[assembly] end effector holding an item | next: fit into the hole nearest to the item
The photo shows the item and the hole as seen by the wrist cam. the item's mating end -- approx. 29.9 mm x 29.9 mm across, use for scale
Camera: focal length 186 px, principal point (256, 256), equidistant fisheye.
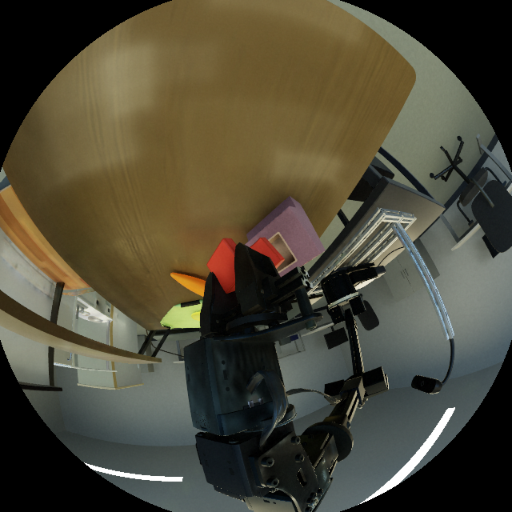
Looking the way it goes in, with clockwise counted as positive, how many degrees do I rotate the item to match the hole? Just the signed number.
+12
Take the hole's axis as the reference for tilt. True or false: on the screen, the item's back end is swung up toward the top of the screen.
True
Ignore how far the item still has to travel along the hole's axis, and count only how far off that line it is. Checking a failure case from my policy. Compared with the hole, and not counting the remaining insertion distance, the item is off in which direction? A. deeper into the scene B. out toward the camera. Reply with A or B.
B
